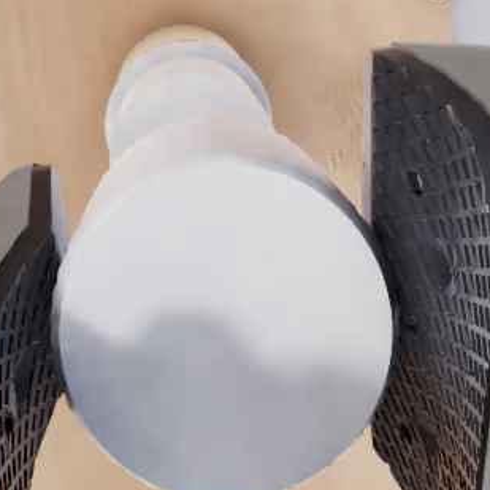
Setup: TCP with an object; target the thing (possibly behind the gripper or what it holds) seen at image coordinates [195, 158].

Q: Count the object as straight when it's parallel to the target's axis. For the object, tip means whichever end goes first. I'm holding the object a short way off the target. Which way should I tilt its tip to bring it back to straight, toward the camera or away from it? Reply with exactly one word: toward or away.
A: toward
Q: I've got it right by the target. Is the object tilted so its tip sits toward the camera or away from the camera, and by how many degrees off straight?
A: Tip away from the camera, 4°
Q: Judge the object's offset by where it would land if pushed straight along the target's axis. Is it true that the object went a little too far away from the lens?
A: Yes
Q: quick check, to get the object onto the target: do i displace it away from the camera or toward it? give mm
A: toward the camera, 2.9 mm
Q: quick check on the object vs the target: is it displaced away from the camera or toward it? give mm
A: away from the camera, 2.9 mm
